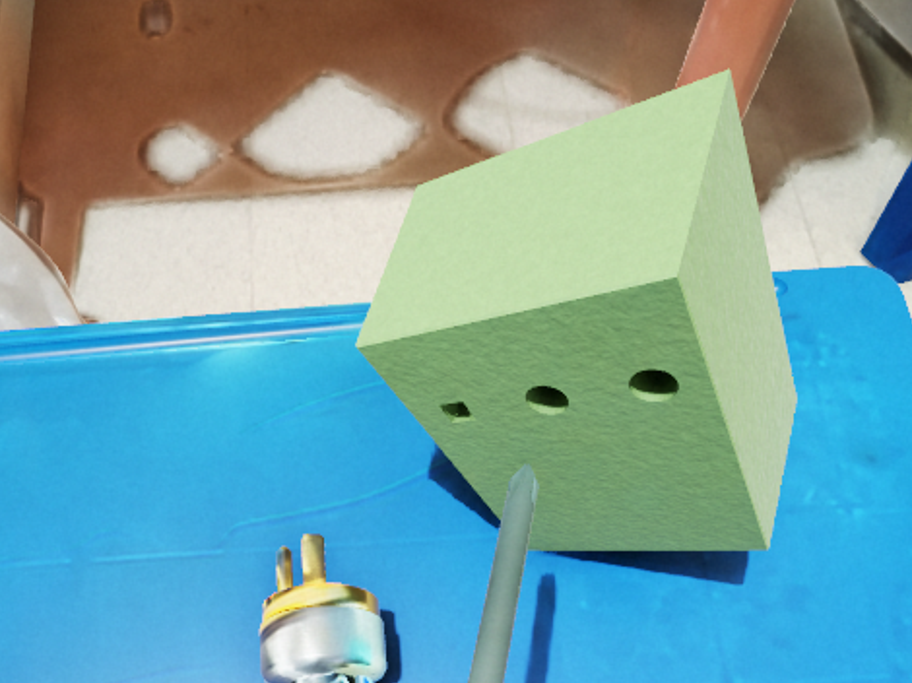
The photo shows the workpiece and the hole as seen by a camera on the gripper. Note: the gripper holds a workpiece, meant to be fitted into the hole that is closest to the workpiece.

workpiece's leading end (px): [527, 466]
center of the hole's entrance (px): [546, 400]
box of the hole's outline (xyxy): [525, 385, 568, 414]
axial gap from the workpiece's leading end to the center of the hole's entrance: 21.8 mm
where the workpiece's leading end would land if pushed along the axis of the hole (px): [553, 380]
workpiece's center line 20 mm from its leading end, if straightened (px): [502, 550]
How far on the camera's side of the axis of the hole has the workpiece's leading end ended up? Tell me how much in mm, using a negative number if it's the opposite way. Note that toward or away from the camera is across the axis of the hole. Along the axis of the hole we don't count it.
7.2
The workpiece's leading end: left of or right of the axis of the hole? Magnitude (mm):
0.1 mm right
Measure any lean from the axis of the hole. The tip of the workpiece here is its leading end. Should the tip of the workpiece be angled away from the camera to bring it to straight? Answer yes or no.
no
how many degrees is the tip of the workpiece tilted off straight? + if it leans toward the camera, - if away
-13.7°
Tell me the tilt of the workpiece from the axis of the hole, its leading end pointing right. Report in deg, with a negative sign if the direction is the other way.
-4.2
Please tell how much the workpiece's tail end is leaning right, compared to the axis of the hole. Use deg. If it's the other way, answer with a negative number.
4.2
